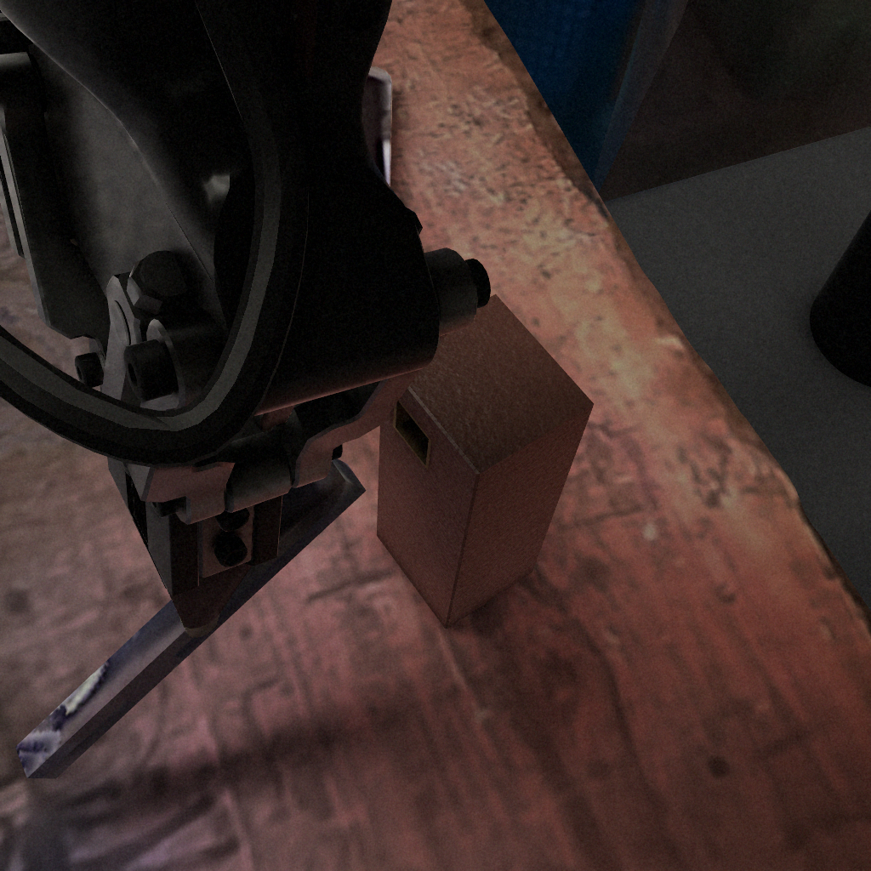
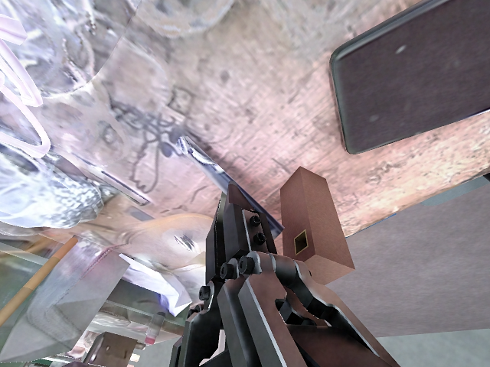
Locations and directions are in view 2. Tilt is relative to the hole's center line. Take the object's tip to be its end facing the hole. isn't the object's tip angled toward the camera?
yes
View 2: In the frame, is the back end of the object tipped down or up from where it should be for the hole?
up
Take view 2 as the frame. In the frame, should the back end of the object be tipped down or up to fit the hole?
down
